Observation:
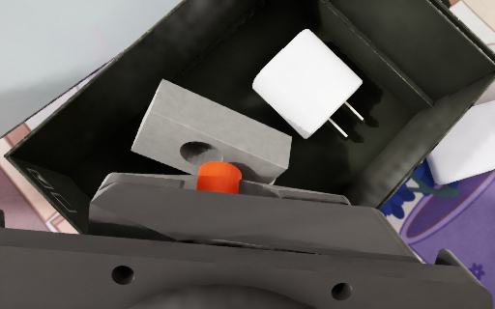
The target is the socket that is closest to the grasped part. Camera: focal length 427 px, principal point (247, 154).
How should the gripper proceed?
Tilt the grasped part's tail end 3 degrees left, pivoting on its leading end. Move the grasped part 10 mm left and 2 mm closer to the camera. Then guide it straight in.
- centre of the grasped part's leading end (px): (220, 173)
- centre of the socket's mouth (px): (201, 155)
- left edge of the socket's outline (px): (179, 149)
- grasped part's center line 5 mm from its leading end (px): (218, 183)
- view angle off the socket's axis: 57 degrees
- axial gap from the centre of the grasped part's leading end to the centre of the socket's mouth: 6 mm
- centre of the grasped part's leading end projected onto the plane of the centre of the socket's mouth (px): (222, 162)
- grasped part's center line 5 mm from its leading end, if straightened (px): (217, 183)
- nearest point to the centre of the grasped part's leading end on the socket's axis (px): (198, 165)
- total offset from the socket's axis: 10 mm
